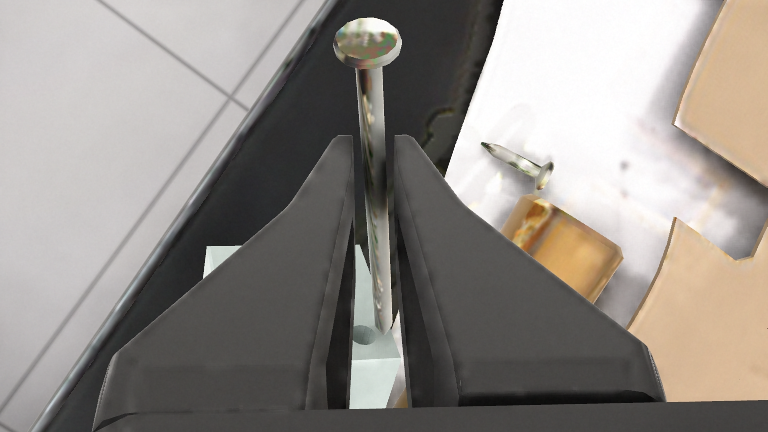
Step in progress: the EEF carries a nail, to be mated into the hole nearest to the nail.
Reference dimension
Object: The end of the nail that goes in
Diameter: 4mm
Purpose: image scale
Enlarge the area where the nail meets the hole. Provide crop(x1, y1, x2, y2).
crop(330, 220, 480, 370)
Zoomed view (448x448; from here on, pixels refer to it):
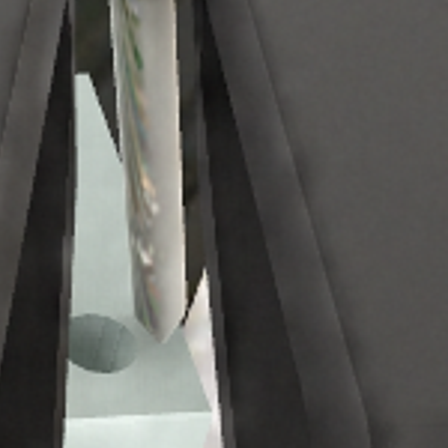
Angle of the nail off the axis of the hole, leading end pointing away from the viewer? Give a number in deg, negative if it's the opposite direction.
19
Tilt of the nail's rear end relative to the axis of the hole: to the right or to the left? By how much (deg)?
Left, 10 deg
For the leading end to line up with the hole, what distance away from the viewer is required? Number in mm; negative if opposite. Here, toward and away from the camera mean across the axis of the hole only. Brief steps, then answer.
Leading end at x=161, y=339, hole at x=98, y=343
Gap along the axis ≈ 0.6 mm
Pushed straight in, it lands at x=159, y=344
Its miss has a component of 16.1 px away from the viewer
Scale that way ≈ 9.27 px/mm
Offset = 16.1 / 9.27 = 1.7 mm
Answer: -1.7
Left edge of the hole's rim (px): x=58, y=331
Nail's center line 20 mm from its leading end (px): x=153, y=198
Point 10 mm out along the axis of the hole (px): x=124, y=247
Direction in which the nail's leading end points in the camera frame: [0.03, 0.60, 0.80]
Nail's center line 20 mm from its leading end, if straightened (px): x=220, y=141
